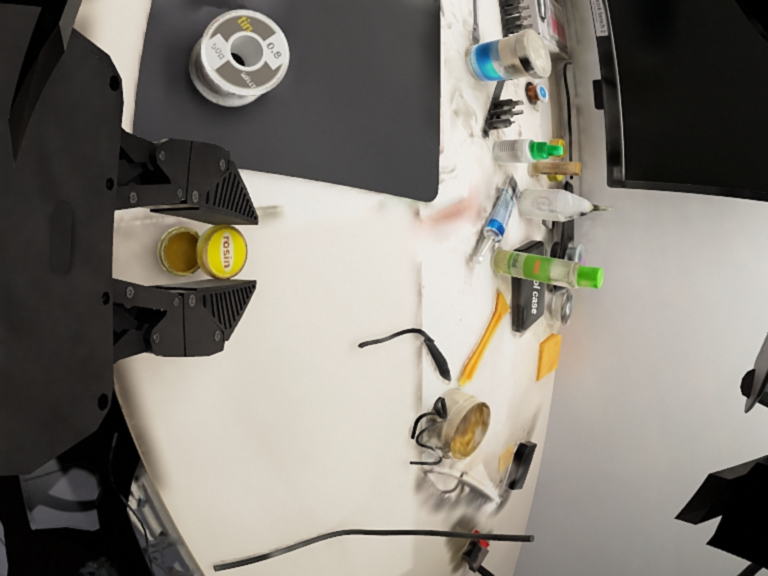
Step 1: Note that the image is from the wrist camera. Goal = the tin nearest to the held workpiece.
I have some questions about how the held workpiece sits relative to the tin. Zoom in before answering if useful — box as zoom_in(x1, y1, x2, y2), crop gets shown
zoom_in(120, 180, 270, 330)
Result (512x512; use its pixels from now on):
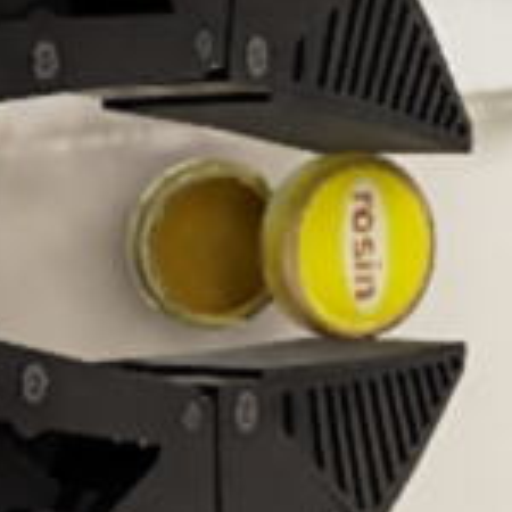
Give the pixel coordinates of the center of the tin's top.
(221, 248)
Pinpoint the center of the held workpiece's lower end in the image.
(338, 245)
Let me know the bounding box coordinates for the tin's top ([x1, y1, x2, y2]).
[147, 169, 294, 326]
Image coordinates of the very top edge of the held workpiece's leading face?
(331, 153)
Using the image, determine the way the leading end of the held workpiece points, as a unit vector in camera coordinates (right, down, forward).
[-0.83, -0.07, 0.56]
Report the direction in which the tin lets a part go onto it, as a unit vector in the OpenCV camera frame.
[-0.66, -0.15, 0.74]
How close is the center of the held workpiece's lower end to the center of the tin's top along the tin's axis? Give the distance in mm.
Unclear when looking along the axis: roughly 5 to 30 mm. A look from the side would help.
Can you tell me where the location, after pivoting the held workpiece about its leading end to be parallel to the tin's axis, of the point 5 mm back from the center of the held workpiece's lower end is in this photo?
(347, 247)
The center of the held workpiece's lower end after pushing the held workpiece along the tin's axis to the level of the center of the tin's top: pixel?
(306, 237)
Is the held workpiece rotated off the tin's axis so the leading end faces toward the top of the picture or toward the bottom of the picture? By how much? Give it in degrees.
down, 3°
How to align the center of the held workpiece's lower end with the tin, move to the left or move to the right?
left
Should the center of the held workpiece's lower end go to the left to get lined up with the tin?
yes
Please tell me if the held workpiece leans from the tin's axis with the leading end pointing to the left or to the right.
left
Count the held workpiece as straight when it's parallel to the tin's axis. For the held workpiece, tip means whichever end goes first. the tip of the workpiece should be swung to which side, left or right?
right
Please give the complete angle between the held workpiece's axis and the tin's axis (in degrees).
15°
